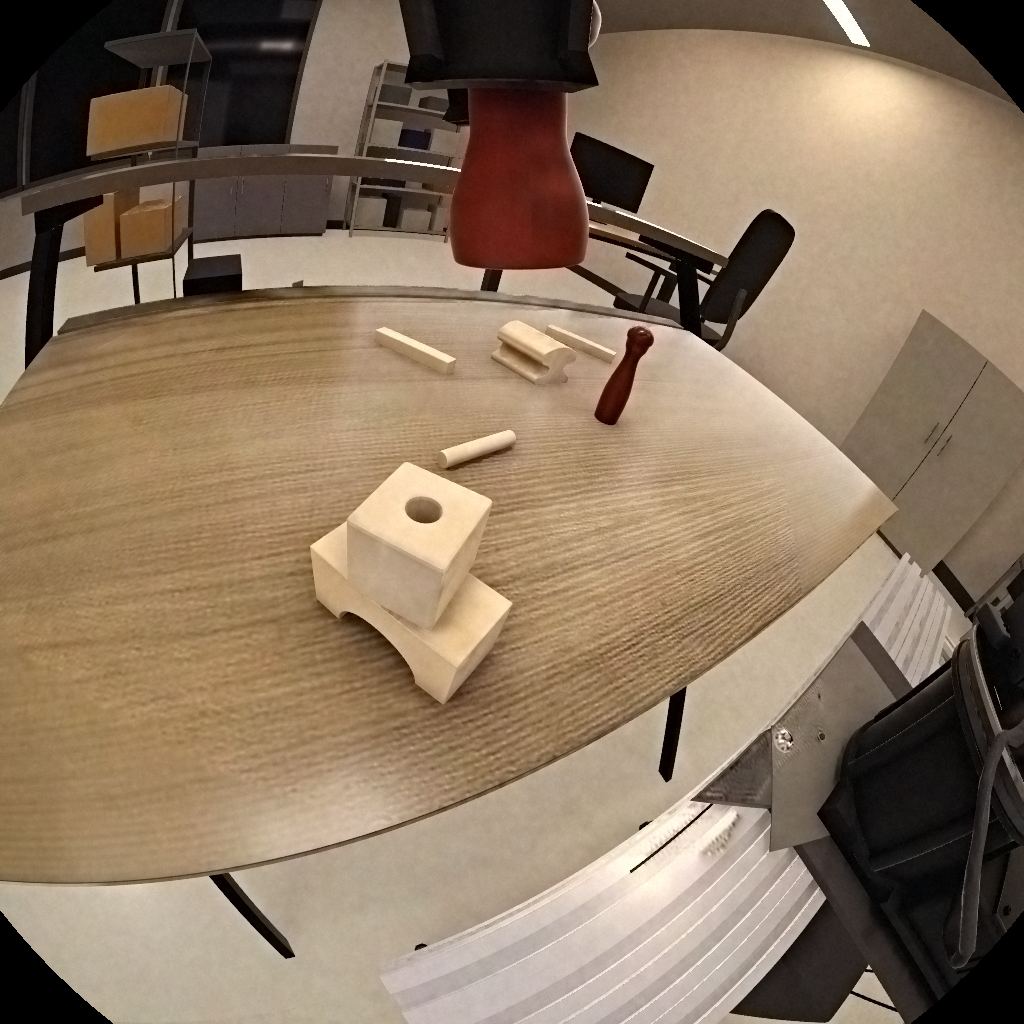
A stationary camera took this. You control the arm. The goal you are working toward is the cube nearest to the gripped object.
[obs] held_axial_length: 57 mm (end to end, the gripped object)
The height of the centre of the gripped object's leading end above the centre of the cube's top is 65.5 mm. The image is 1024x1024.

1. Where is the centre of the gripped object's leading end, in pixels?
(519, 259)
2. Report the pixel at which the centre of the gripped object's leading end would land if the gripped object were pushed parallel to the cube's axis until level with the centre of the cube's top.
(453, 512)
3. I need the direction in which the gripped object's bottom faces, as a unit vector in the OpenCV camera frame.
[0.01, 0.75, 0.66]
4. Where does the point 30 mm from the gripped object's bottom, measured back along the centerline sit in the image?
(517, 103)
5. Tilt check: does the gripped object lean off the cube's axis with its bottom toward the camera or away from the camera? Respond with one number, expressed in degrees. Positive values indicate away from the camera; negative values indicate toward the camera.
-1.3
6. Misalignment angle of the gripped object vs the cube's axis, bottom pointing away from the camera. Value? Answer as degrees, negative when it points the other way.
-1.3
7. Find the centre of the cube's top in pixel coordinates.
(423, 508)
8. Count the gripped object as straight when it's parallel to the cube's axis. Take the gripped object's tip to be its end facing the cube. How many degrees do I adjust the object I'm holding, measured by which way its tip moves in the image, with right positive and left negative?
-15.5°
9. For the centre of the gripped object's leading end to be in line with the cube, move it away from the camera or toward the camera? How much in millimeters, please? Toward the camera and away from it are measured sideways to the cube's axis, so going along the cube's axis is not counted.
0 mm
